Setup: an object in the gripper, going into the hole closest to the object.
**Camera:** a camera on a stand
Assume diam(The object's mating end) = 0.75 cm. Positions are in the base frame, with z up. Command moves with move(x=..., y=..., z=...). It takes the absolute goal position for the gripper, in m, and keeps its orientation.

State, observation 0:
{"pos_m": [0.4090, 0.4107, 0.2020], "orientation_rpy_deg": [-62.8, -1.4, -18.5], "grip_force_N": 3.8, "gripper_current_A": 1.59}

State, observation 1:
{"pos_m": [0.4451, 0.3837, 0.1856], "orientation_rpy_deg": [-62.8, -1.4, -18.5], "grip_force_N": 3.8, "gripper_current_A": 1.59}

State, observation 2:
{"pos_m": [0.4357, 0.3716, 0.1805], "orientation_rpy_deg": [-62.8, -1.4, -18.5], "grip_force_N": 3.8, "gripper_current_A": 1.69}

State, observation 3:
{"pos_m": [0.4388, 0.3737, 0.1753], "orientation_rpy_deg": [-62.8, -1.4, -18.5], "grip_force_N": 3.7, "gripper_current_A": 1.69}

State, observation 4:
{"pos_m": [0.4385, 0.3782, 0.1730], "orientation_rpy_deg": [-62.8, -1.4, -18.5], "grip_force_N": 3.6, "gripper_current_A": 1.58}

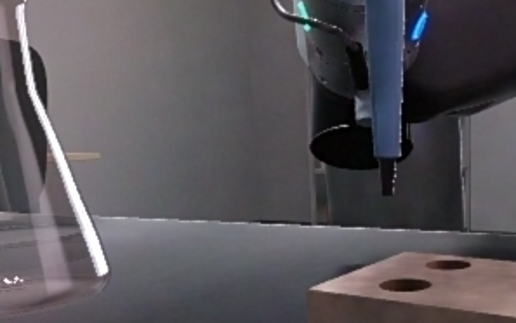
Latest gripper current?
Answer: 1.58 A

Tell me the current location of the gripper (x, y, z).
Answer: [0.4385, 0.3782, 0.1730]
